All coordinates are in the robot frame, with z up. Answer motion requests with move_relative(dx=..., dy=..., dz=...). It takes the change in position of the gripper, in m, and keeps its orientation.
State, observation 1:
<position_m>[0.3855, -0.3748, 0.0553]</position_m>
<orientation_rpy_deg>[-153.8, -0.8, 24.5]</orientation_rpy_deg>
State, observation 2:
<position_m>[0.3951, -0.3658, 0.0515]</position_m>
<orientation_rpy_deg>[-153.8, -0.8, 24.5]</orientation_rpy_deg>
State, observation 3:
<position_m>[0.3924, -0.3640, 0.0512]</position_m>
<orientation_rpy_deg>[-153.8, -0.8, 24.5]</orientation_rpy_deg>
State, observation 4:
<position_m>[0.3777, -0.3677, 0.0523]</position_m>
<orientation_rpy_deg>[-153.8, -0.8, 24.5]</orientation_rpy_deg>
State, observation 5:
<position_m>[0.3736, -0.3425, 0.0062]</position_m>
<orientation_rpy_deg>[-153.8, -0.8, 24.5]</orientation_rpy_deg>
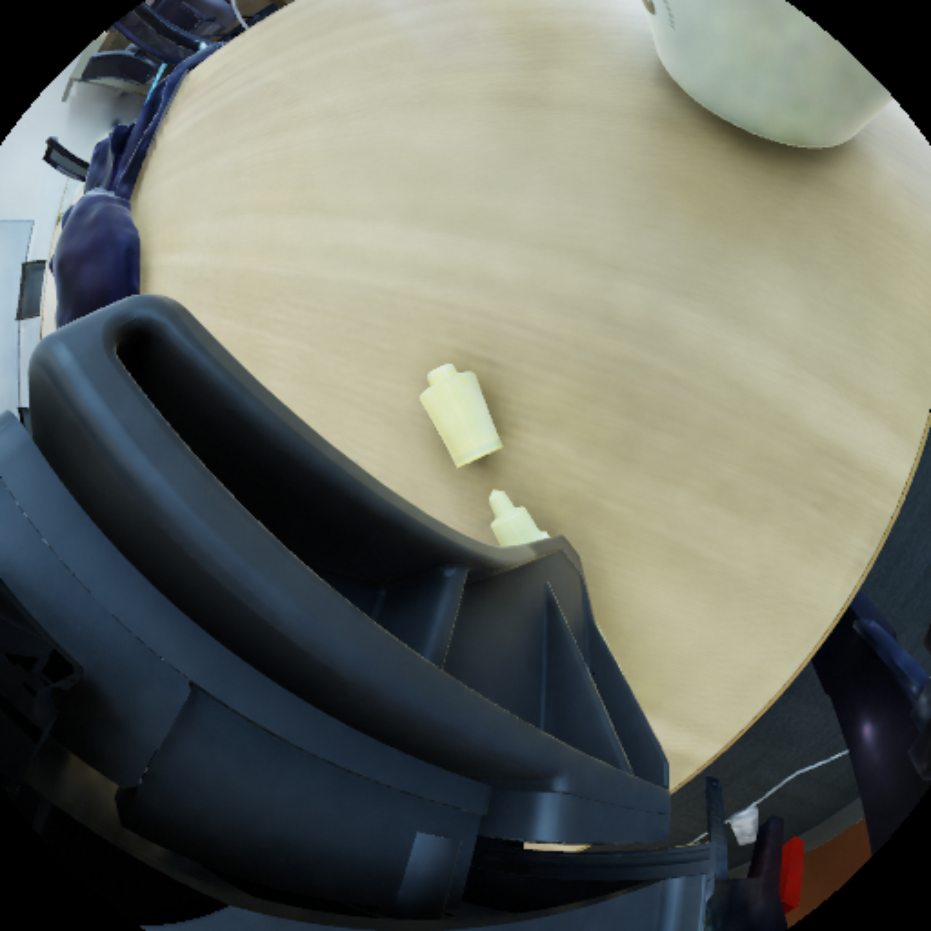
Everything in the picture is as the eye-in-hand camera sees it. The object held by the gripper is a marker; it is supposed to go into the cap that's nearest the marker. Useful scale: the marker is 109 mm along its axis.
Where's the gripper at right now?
[0.3736, -0.3425, 0.0062]

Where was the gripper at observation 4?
[0.3777, -0.3677, 0.0523]

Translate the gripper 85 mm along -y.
move_relative(dx=0.0000, dy=-0.0850, dz=0.0000)
